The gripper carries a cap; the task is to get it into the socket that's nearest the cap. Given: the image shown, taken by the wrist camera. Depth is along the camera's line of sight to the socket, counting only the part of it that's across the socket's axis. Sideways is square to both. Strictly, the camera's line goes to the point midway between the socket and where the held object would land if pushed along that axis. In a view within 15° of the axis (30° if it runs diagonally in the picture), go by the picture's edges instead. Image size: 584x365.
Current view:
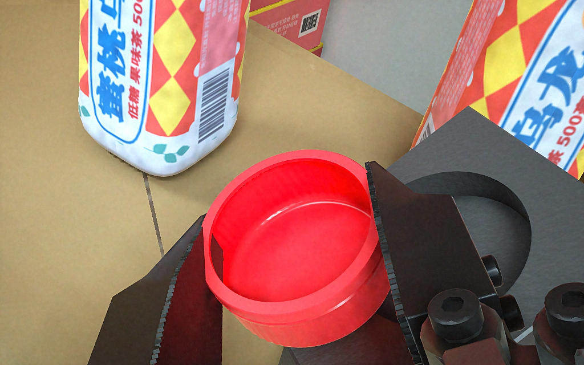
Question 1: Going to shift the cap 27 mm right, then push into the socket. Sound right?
No. Tilt the cap's back end 7° left and 7° to the far side, pivoting on its leading end. Then make that move, and push it straight in.
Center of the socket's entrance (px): (435, 243)
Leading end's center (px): (312, 268)
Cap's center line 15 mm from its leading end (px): (291, 232)
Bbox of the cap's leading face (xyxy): [232, 197, 397, 350]
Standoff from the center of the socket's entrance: 19 mm
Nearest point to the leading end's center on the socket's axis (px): (409, 197)
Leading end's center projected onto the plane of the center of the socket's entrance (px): (346, 308)
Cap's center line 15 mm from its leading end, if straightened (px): (280, 230)
